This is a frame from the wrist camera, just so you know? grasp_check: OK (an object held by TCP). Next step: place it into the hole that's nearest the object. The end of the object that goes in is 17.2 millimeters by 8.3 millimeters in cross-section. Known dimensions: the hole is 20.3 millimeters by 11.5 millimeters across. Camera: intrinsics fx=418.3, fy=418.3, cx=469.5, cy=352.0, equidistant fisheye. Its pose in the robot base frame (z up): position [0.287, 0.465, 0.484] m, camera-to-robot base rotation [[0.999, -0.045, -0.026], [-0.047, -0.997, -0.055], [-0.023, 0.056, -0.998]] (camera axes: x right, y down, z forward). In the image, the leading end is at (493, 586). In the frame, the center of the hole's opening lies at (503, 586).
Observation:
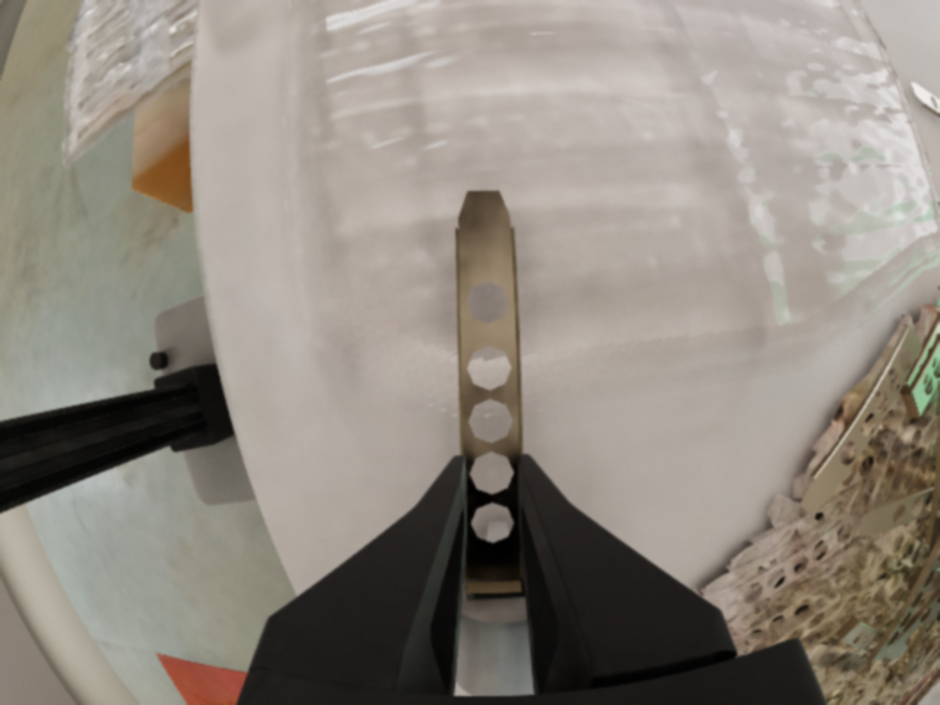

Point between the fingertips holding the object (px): (491, 471)
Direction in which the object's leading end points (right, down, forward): [0.03, 1.00, -0.07]
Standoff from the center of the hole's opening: 3.1 mm
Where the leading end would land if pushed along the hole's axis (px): (494, 594)
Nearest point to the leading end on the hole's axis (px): (503, 578)

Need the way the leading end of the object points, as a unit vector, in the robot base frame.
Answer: [-0.02, -0.99, 0.12]

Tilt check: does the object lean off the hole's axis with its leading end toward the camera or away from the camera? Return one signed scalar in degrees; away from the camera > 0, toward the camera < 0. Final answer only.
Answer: -7

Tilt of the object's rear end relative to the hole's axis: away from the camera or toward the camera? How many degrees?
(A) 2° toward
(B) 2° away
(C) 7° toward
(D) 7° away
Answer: D

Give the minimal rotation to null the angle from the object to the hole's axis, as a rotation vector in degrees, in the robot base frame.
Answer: [7, 0, 1]

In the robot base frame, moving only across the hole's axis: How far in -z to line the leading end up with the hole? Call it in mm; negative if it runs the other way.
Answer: 4.2

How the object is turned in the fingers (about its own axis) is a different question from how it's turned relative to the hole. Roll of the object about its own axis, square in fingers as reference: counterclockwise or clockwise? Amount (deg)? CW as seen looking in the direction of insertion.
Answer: Counterclockwise, 1°

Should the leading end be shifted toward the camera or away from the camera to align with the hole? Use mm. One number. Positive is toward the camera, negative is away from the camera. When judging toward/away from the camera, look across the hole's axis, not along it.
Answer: -4.3

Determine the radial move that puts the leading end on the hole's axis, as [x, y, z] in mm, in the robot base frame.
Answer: [3.0, 0.0, -4.2]
